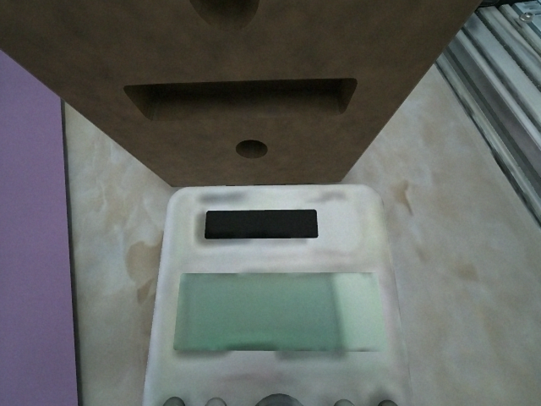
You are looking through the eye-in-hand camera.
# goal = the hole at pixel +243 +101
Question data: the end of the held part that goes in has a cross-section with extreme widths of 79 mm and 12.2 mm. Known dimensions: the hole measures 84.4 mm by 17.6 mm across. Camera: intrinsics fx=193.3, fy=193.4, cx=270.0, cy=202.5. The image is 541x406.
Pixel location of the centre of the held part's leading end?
(273, 188)
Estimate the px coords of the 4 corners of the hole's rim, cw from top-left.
(118, 84), (361, 76), (343, 115), (149, 121)
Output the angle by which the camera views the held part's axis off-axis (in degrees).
72°
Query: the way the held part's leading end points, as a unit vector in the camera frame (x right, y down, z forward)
[-0.01, -0.97, 0.24]
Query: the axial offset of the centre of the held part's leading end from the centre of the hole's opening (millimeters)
32 mm
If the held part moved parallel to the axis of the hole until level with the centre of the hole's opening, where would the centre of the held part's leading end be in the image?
(271, 122)
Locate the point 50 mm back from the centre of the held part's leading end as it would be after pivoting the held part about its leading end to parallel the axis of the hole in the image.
(279, 336)
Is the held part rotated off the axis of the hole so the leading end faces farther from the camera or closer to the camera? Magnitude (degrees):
closer, 5°
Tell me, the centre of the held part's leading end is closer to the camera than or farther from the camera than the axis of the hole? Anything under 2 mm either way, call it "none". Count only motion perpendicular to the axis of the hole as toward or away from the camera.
farther
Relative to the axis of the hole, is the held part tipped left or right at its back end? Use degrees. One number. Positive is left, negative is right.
1
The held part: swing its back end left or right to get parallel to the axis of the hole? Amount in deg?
right, 1°
